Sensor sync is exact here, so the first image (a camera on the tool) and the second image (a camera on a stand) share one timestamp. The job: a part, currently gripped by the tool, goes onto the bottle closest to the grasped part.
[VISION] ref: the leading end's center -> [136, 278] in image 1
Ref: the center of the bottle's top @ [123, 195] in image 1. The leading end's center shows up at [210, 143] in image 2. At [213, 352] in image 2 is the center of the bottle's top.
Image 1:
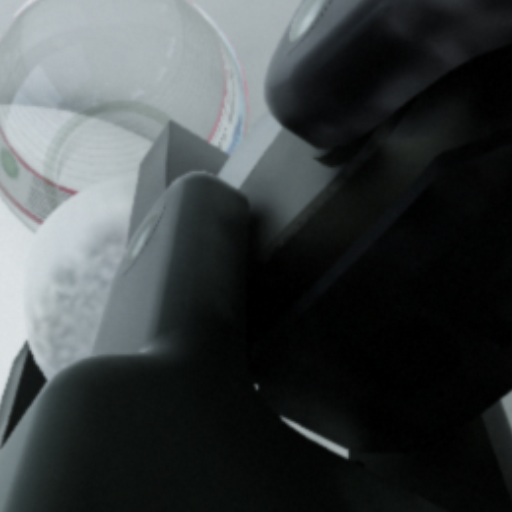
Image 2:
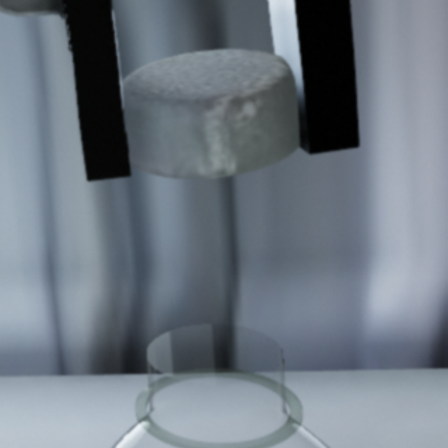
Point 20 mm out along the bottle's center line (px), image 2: [206, 243]
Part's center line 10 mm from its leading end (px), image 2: [204, 85]
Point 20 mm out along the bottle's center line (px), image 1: [129, 241]
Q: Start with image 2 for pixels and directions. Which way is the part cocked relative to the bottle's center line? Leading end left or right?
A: Right
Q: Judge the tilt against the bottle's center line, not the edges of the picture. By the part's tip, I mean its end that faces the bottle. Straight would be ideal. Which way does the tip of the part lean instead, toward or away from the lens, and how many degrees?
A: Away from the lens, 7°
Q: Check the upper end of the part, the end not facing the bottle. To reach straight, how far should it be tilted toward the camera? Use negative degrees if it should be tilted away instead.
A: -7°
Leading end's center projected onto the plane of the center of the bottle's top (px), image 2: [222, 349]
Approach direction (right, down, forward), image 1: [-0.09, -0.38, 0.92]
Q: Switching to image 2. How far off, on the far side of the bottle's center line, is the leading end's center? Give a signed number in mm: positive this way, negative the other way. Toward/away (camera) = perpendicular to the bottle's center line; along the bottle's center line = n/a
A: 1.2
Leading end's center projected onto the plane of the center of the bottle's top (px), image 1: [123, 184]
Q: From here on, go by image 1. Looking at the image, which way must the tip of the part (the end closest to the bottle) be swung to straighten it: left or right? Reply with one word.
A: right
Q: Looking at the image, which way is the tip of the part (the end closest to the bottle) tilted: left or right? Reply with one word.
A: left
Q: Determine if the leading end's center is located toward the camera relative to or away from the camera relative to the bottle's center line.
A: Toward
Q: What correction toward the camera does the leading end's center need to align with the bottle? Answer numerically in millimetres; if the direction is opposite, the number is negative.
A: -2.0
